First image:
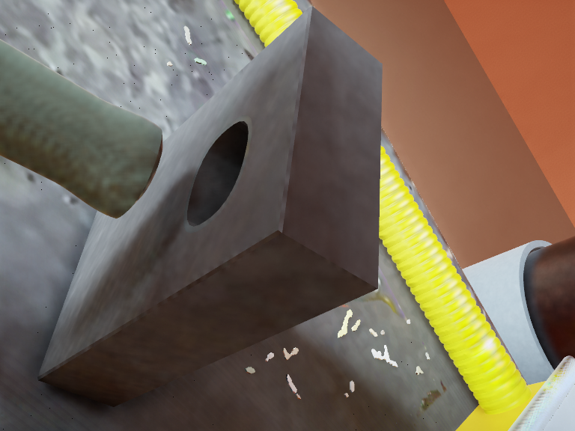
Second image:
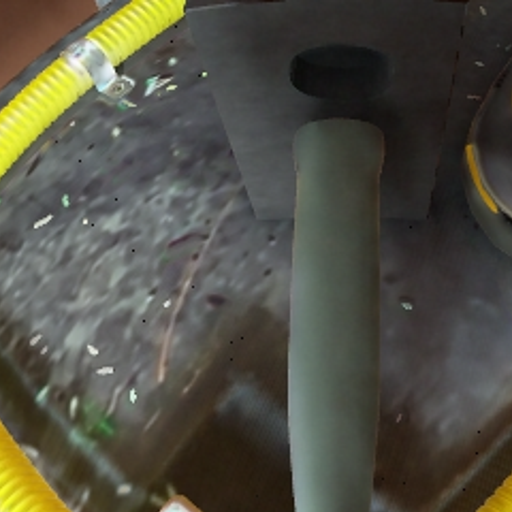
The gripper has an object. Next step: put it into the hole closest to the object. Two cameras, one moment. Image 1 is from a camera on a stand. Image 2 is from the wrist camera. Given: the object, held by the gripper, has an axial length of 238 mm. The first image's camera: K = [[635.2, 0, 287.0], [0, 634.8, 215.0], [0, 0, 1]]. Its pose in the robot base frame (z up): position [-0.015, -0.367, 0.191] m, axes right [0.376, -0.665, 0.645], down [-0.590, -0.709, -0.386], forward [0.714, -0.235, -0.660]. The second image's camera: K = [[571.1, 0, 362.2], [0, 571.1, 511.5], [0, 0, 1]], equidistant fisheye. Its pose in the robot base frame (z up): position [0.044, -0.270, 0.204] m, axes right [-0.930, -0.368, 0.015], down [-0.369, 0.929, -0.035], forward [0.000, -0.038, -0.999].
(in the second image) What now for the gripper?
Move the object 15.5 mm toward the viewer. Then slide it straight in.
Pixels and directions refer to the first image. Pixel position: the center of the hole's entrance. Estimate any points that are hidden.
[217, 172]
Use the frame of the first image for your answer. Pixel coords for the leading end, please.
[142, 176]
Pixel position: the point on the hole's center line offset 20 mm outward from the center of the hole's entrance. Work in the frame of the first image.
[145, 128]
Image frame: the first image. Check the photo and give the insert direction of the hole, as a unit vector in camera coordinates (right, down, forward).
[0.76, 0.46, 0.47]
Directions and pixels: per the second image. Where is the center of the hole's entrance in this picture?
[341, 73]
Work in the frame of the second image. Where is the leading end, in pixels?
[340, 136]
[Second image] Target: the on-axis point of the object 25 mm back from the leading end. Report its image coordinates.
[337, 204]
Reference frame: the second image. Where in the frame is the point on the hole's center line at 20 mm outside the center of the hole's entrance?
[338, 123]
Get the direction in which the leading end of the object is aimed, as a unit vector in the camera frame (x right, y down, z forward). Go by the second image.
[0.01, -1.00, 0.03]
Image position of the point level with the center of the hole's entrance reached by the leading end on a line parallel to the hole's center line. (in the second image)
[341, 108]
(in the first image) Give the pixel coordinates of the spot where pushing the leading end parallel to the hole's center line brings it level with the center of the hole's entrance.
[182, 198]
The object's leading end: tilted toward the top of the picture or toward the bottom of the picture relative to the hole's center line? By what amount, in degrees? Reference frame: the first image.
0.5° up
